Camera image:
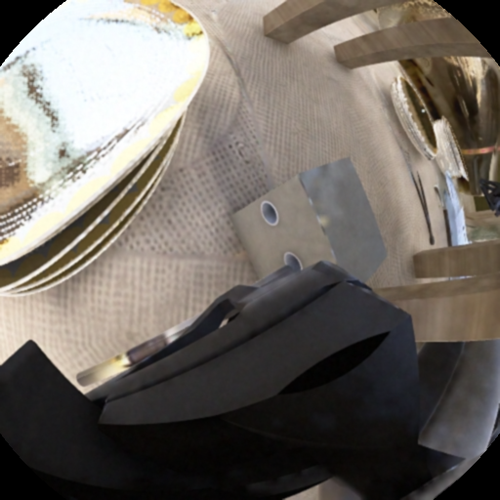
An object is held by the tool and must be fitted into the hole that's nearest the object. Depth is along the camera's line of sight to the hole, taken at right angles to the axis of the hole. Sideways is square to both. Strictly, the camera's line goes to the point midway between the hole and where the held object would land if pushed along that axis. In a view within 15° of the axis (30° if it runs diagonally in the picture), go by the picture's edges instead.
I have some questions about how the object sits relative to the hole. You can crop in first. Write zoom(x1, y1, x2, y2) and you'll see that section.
zoom(240, 220, 340, 320)
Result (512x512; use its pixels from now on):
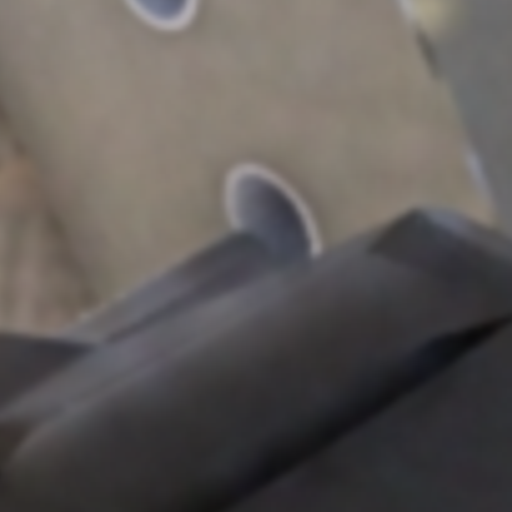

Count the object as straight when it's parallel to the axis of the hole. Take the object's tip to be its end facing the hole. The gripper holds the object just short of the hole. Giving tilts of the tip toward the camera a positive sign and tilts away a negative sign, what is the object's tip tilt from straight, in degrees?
+10°

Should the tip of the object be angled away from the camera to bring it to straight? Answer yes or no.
yes

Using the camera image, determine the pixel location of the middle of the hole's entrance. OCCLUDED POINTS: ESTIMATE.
(270, 223)

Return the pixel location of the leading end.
(267, 260)

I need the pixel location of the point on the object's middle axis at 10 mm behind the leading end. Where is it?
(187, 307)

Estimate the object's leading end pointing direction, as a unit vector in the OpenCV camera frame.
[0.86, -0.46, 0.24]

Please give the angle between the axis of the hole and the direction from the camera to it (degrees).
58

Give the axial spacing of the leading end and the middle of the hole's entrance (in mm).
3.0

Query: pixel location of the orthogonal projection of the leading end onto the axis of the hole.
(250, 237)

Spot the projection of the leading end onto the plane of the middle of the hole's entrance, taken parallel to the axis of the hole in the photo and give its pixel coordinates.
(287, 245)

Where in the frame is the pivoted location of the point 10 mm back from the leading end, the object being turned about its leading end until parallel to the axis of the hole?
(196, 309)

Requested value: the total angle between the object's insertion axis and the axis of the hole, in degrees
11
